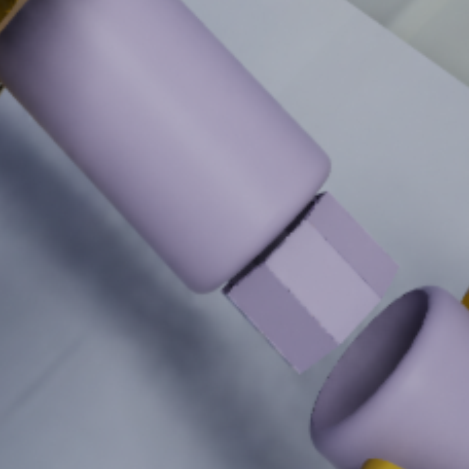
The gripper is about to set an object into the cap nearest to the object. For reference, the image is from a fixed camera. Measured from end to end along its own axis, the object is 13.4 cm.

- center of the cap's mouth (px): [370, 357]
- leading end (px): [344, 317]
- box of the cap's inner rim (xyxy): [313, 290, 429, 429]
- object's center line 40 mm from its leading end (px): [101, 55]
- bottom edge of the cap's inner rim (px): [313, 426]
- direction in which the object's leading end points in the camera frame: [0.69, 0.72, -0.12]
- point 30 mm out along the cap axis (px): [164, 165]
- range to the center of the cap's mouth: 11.7 cm
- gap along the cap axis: 3.8 mm
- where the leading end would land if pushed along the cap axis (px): [370, 341]
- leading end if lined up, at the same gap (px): [343, 332]
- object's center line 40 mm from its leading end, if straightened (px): [82, 72]
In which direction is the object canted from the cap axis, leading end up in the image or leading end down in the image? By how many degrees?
down, 4°
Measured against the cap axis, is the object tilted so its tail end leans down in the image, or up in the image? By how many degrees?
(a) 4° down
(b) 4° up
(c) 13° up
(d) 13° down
b
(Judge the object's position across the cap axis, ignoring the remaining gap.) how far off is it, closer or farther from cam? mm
farther, 4.0 mm
